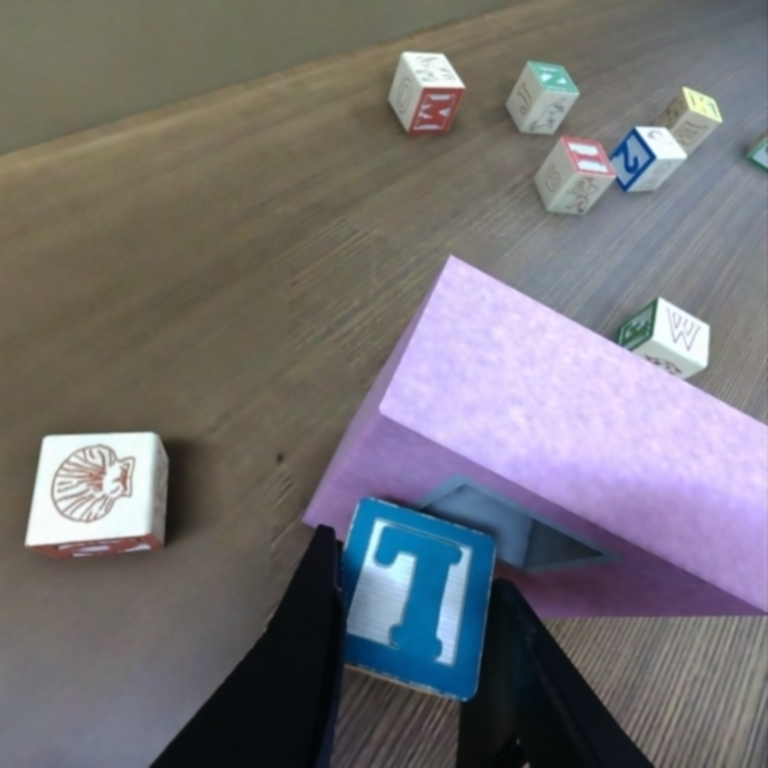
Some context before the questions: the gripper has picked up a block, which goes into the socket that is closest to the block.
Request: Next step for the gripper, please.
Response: Swing the block's rear end 6.6 degrees left, pivoting on its leading end. Roll it 8.5 degrees clockwise, as seen from its rear end. Shift the block 17.6 mm right and 6.8 mm to the near side. Then push it straight in.
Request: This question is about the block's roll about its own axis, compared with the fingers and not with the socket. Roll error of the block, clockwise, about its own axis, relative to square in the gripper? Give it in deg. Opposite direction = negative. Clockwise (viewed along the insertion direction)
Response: -7.4
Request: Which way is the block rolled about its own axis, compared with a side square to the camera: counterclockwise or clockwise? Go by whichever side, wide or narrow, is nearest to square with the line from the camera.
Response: Clockwise
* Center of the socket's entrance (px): (497, 532)
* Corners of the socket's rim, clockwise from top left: (412, 514), (465, 483), (605, 554), (522, 569)
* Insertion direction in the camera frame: [0.37, -0.78, 0.51]
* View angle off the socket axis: 70.7 degrees
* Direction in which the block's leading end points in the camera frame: [0.26, -0.81, 0.53]
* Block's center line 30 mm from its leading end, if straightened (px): (365, 669)
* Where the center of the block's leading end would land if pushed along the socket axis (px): (421, 514)
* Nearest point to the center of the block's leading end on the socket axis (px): (492, 552)
